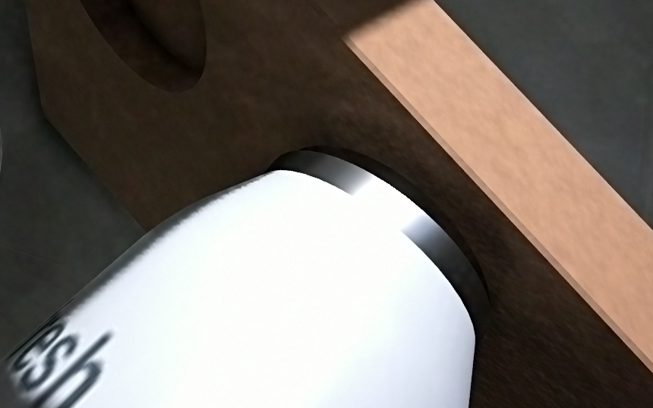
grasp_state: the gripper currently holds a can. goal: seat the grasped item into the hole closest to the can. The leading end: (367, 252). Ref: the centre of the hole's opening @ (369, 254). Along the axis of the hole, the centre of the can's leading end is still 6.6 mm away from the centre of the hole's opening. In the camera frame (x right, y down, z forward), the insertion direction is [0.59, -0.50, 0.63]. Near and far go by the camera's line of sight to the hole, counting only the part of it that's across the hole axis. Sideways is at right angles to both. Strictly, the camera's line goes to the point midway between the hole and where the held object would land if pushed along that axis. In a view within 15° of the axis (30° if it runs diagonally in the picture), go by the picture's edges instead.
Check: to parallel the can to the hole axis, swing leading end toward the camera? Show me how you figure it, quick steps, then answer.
If it were straight, the can would be seen about 59° from end-on
It's seen about 67° from end-on
Its back end leans 67 - 59 = 8° away from the camera, so its leading end points toward the camera
So: no
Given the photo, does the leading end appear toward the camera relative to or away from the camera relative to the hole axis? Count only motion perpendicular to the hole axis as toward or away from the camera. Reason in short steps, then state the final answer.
Leading end at (367, 252), hole at (369, 254)
Gap along the axis ≈ 6.6 mm
Pushed straight in, it lands at (390, 227)
Its miss has a component of 33.6 px toward the camera
Scale that way ≈ 3.03 px/mm
Offset = 33.6 / 3.03 = 11.1 mm
So: toward
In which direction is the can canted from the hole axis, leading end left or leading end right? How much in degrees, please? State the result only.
left, 4 degrees
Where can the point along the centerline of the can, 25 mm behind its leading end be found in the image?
(259, 391)
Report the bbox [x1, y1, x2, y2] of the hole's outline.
[276, 145, 490, 351]
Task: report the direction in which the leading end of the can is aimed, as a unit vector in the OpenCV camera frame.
[0.58, -0.61, 0.54]
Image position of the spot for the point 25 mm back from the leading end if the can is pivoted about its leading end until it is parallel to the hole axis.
(254, 379)
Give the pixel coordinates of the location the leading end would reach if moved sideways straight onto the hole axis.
(348, 278)
